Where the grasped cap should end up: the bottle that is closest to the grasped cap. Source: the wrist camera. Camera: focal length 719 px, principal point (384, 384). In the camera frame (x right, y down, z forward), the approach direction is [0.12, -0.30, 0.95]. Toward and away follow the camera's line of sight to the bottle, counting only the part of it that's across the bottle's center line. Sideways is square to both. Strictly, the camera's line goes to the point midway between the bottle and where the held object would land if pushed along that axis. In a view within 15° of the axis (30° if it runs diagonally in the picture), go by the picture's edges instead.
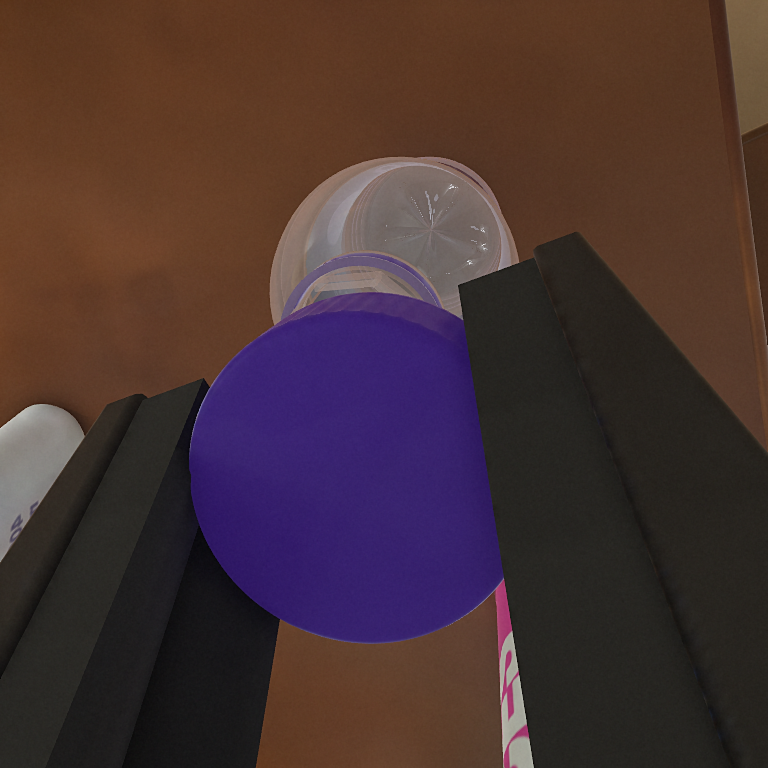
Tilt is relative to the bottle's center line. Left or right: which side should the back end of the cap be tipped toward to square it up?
Right
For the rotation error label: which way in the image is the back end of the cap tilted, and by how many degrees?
Left, 4°
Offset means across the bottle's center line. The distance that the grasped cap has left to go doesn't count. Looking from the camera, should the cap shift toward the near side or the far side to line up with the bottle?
Far side
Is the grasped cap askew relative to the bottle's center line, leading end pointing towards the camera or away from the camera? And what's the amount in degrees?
Away, 3°
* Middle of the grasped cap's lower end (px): (375, 448)
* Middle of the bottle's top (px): (353, 353)
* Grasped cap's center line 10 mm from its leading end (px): (356, 483)
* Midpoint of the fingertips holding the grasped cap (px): (367, 419)
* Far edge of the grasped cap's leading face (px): (310, 571)
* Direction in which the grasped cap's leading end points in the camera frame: [0.16, -0.23, 0.96]
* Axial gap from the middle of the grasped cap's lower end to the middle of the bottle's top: 50 mm
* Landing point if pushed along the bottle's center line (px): (414, 335)
